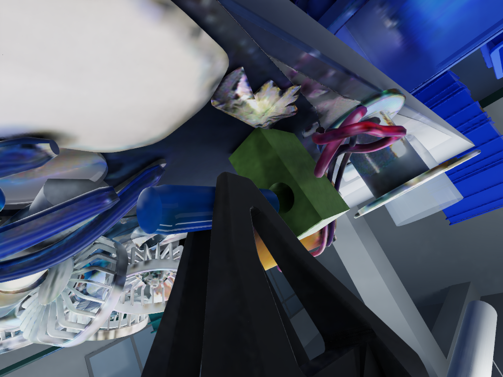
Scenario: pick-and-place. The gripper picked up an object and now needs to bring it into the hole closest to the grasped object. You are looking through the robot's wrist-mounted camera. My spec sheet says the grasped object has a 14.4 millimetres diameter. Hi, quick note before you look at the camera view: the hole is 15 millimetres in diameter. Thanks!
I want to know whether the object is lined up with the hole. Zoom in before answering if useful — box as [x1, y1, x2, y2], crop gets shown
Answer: [150, 100, 330, 280]
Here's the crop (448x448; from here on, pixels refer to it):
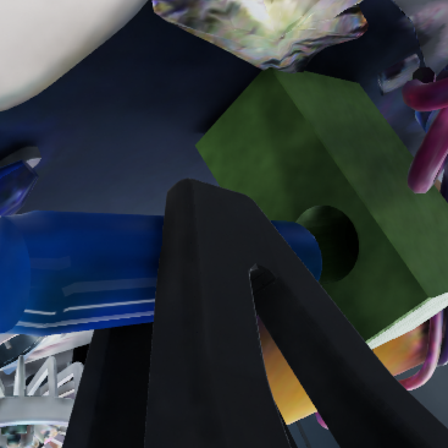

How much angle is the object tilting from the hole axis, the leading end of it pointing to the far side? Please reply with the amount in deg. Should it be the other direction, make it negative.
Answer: 0

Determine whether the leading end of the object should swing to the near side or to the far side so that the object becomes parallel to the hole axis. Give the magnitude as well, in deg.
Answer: 0°

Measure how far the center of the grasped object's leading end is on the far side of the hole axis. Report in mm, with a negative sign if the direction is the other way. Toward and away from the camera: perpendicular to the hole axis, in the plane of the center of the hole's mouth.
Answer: -0.5

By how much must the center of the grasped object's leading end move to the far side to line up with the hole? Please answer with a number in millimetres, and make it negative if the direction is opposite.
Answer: 0.5

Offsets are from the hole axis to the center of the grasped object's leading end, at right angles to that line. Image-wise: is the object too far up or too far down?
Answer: Too far down

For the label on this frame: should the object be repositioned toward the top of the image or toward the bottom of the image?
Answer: Top

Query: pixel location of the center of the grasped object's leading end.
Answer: (291, 262)

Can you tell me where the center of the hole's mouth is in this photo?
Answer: (323, 244)

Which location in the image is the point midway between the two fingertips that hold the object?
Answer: (181, 219)

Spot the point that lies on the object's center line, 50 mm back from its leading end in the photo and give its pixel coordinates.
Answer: (46, 273)

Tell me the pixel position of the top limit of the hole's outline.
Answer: (316, 205)

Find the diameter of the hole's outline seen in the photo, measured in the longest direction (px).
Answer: 79 px

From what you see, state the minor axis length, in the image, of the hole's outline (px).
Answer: 67 px

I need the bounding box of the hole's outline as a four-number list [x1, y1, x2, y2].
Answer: [290, 205, 358, 283]

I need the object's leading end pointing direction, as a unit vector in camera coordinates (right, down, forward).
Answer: [0.62, 0.02, 0.79]

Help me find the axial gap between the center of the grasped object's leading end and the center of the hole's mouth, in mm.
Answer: 12.5 mm

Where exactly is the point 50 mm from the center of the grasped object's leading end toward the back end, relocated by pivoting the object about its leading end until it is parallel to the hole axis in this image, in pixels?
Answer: (52, 309)

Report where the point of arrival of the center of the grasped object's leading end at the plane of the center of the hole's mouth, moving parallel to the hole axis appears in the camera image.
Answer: (327, 254)
